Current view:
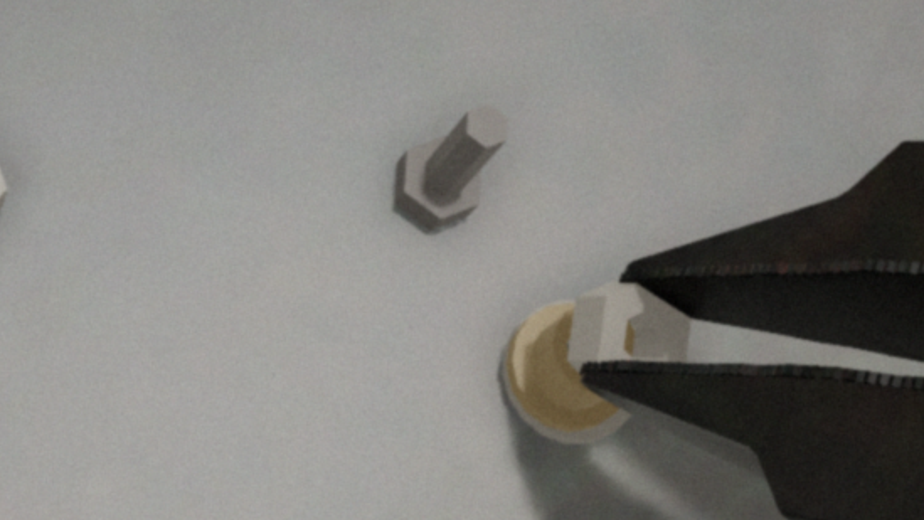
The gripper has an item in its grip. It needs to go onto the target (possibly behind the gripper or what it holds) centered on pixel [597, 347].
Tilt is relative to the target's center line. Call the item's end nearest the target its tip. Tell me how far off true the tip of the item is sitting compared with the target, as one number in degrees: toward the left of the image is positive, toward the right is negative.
16°
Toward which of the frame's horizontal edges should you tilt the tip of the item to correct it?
Toward the bottom edge
